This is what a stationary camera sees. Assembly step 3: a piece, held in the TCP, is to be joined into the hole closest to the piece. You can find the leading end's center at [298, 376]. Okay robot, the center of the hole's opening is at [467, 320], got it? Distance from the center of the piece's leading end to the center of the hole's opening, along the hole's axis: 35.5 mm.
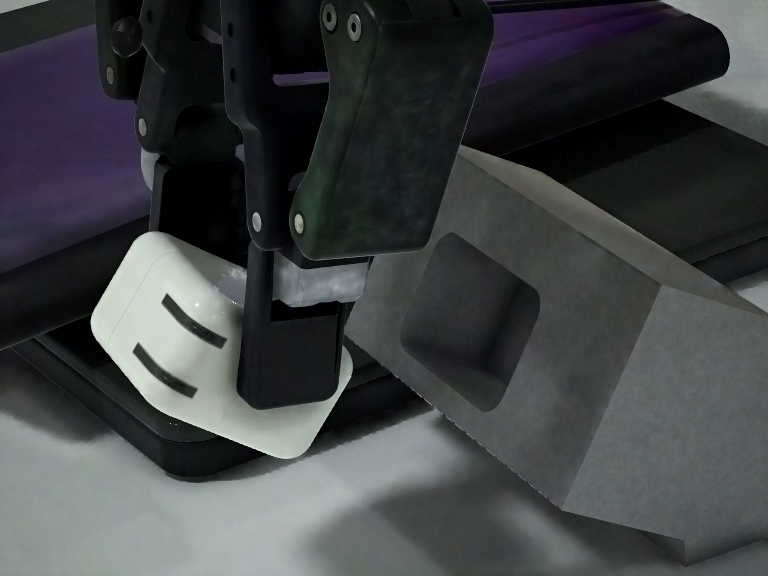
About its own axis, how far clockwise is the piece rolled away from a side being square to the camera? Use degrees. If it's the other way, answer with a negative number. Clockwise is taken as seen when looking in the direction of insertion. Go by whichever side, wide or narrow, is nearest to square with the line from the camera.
14
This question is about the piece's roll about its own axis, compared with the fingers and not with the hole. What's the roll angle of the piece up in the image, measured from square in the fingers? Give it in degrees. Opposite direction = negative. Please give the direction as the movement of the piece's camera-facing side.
-3
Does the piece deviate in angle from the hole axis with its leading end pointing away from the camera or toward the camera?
away
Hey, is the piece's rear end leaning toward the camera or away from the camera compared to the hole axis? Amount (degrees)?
toward, 2°
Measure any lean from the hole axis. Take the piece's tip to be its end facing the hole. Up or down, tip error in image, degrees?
Down 7°
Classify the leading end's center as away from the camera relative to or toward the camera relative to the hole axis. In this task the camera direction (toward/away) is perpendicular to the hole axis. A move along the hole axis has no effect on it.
away
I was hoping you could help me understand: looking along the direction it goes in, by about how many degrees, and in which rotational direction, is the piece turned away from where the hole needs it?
4° clockwise
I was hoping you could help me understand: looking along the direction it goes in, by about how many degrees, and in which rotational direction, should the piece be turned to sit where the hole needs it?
4° counterclockwise
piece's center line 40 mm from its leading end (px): [159, 318]
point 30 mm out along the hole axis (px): [364, 290]
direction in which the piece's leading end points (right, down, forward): [0.74, 0.34, 0.58]
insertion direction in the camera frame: [0.79, 0.23, 0.56]
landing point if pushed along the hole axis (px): [421, 409]
